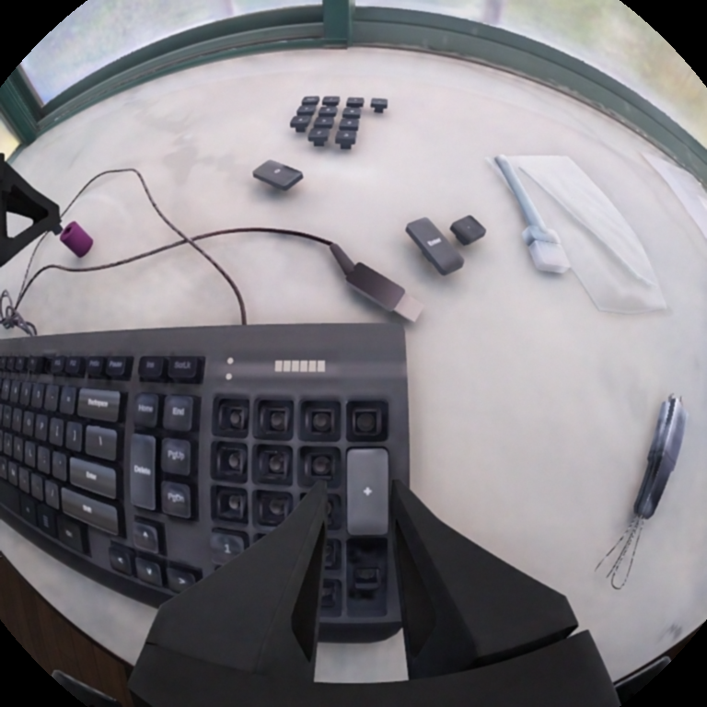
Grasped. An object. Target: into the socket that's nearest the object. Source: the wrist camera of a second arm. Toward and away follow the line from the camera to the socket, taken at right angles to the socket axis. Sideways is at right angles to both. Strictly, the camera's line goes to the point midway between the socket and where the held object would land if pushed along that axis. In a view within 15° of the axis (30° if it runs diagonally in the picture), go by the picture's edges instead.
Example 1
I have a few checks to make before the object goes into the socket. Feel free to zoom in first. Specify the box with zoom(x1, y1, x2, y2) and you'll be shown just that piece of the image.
zoom(30, 190, 130, 290)
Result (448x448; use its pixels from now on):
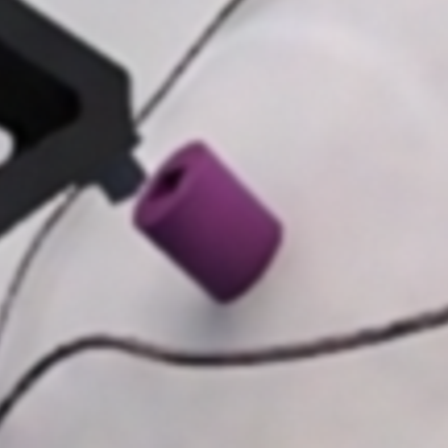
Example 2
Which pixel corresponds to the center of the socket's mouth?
(168, 183)
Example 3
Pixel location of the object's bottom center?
(131, 191)
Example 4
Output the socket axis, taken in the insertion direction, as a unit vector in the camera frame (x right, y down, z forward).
[0.00, 0.32, 0.95]
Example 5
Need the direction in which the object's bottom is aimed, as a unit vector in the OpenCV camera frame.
[0.01, 0.46, 0.89]
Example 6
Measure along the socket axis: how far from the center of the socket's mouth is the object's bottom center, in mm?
4.9 mm
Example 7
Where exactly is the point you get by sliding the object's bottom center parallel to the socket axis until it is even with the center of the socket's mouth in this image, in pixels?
(146, 206)
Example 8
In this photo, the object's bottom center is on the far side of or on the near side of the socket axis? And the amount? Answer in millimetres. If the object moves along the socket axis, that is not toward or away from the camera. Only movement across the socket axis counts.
Hard to tell from this view: probably between 3.0 mm to the near side and 7.0 mm to the far side. A closer look or another angle would help.
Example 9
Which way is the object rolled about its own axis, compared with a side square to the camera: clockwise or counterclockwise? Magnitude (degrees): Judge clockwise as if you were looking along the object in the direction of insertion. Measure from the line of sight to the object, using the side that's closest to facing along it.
Hard to tell from this view: somewhere between 15° counterclockwise and 56° counterclockwise. I'd look again from closer, or from another side.
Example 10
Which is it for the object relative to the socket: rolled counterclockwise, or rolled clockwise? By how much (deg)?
Hard to tell from this view: somewhere between 7° clockwise and 34° counterclockwise. A closer look or another angle would help.
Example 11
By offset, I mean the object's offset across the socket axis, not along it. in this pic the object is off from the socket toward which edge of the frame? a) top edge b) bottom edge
b
